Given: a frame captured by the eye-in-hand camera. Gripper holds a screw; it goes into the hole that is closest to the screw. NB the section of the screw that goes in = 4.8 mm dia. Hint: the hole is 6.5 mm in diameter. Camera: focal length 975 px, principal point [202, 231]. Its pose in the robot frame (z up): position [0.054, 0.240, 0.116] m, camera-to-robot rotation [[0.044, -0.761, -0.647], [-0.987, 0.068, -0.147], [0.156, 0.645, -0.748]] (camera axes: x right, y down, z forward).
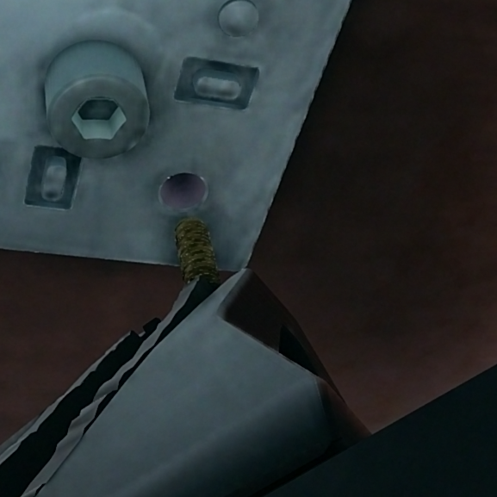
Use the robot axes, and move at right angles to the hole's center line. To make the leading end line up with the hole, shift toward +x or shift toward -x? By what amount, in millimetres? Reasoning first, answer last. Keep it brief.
Move to the right ≈ 0.1 mm, along [0.21, -0.98, 0.00]
Move away from the viewer ≈ -4.0 mm, along [-0.98, -0.21, 0.00]
x: 0.1 × 0.21 + -4.0 × -0.98 = 3.9 mm
=> +x, 3.9 mm

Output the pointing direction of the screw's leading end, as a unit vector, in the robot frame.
[-0.01, -0.01, -1.00]

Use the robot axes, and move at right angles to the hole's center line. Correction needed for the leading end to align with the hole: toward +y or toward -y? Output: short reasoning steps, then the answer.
Move to the right ≈ 0.1 mm, along [0.21, -0.98, 0.00]
Move away from the viewer ≈ -4.0 mm, along [-0.98, -0.21, 0.00]
y: 0.1 × -0.98 + -4.0 × -0.21 = 0.7 mm
=> +y

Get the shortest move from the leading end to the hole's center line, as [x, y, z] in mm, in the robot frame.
[3.9, 0.7, 0.0]

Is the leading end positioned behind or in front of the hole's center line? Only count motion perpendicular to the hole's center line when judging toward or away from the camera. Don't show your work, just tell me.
Behind

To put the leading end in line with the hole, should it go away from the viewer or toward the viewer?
Toward

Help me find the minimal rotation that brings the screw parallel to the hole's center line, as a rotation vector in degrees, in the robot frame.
[1, -1, 0]

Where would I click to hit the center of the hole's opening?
[183, 192]

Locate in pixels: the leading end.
[190, 226]

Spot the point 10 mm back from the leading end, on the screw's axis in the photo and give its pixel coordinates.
[200, 273]

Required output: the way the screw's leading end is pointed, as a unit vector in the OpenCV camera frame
[-0.15, -0.63, 0.76]

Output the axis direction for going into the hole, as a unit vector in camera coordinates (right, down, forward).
[-0.16, -0.65, 0.75]

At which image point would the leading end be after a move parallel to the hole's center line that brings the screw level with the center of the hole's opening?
[187, 213]

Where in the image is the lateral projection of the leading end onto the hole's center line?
[186, 205]
